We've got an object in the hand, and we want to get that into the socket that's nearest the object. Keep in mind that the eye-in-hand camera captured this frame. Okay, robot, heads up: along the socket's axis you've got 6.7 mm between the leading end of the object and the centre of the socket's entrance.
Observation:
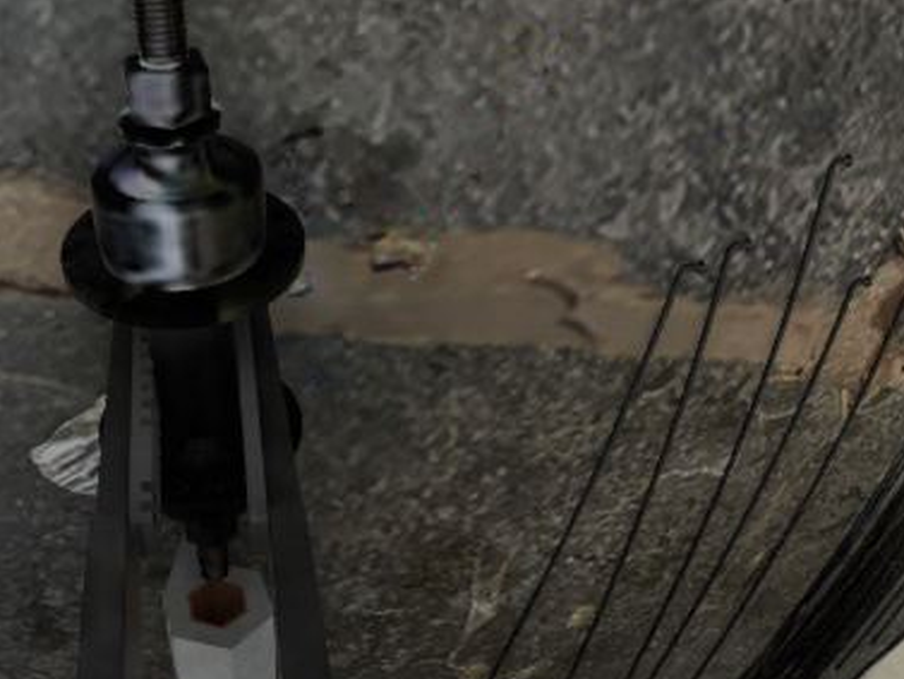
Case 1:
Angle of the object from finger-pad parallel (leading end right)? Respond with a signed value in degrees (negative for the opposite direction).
-1

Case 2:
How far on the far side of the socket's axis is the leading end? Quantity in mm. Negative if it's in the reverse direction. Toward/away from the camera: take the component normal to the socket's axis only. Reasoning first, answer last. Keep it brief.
Leading end at (214, 571), socket at (217, 603)
Gap along the axis ≈ 6.7 mm
Pushed straight in, it lands at (215, 587)
Its miss has a component of 15.4 px away from the camera
Scale that way ≈ 3.02 px/mm
Offset = 15.4 / 3.02 = 5.1 mm
Final answer: 5.1

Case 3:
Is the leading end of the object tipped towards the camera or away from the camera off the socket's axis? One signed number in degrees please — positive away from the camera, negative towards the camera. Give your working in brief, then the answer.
If it were straight, the object would be seen about 40° from end-on
It's seen about 34° from end-on
Its rear end leans 40 - 34 = 6° towards the camera, so its leading end points away from the camera
Final answer: 6

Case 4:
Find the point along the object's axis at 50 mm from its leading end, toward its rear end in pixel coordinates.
(201, 439)

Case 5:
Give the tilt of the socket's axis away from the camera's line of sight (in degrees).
38 deg

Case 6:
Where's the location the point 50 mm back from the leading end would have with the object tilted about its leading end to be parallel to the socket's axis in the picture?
(200, 424)

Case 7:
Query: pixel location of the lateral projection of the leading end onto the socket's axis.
(215, 587)
